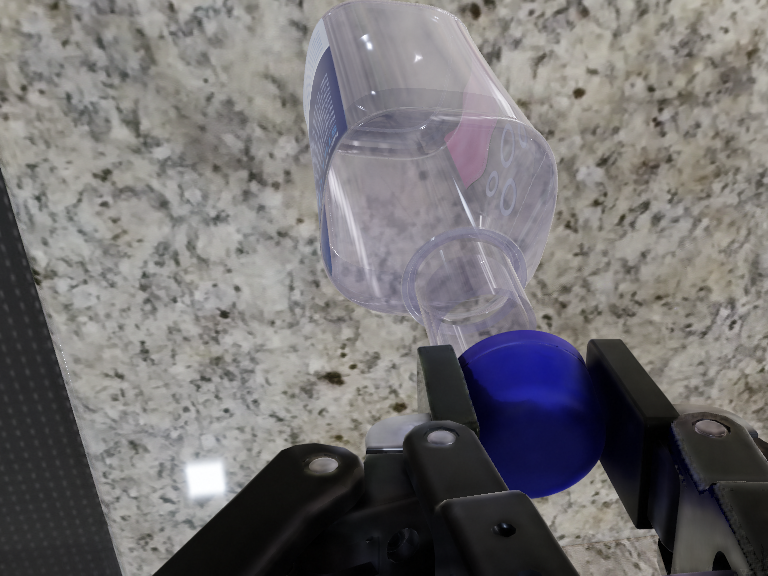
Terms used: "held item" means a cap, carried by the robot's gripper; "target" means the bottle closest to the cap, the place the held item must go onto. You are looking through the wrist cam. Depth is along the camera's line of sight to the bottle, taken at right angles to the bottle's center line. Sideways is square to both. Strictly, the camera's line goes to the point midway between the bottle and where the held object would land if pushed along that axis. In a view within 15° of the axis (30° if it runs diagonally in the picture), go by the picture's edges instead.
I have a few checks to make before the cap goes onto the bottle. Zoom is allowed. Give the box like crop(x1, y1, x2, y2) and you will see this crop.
crop(330, 230, 650, 550)
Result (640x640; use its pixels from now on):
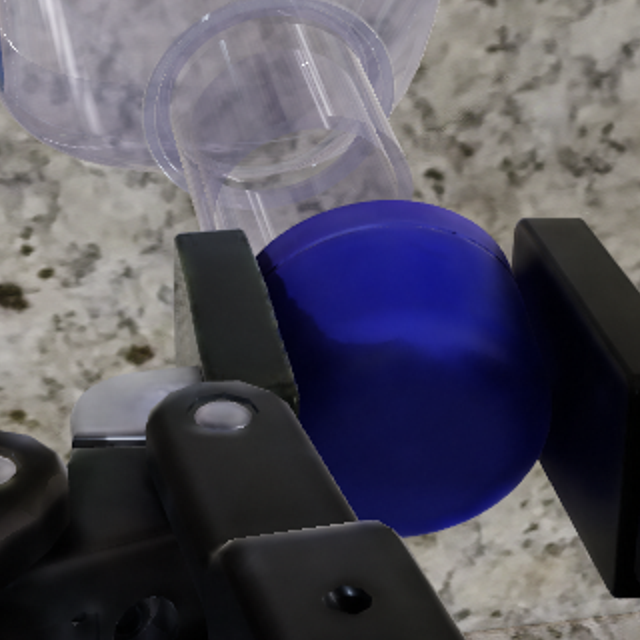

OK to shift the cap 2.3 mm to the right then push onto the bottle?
No. That move goes the wrong way. Tilt the cap's tail end 4° to the right, pivoting on its leading end. Shift the cap 2.3 mm to the left. Then push it straight on.
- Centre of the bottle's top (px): (306, 205)
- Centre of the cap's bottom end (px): (370, 312)
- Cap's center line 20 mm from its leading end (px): (408, 451)
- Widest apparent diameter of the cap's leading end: 291 px
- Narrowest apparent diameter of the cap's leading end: 212 px
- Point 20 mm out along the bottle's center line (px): (349, 319)
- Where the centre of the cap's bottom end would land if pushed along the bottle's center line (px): (326, 201)
